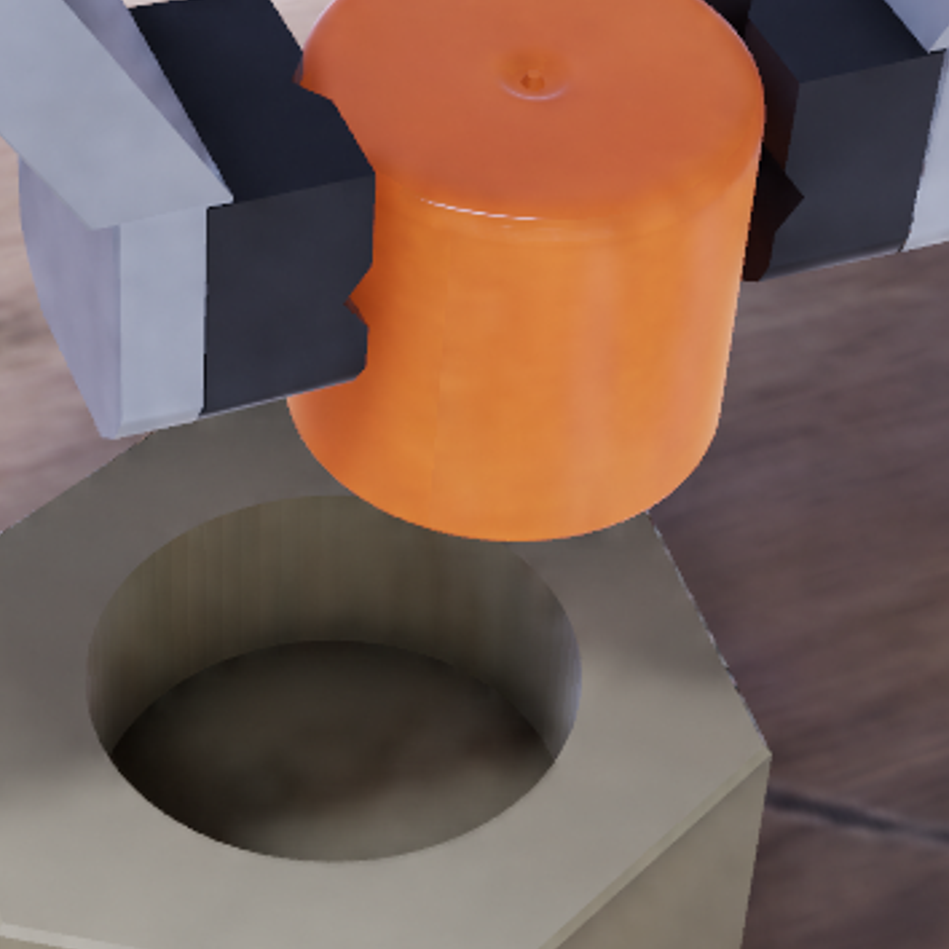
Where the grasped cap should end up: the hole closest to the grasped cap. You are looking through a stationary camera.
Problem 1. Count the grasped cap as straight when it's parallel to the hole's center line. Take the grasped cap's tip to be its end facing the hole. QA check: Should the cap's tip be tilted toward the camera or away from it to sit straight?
The tip should be tilted 2° toward the camera.
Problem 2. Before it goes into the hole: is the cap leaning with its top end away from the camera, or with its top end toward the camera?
toward
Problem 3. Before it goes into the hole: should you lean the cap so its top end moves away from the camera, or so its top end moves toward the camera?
away
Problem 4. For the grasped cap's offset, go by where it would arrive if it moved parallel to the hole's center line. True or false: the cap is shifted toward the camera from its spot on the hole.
False
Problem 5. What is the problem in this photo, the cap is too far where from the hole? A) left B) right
B
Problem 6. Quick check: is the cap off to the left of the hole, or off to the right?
It's off to the right.
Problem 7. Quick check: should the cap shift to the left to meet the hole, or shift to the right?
It should shift to the left.
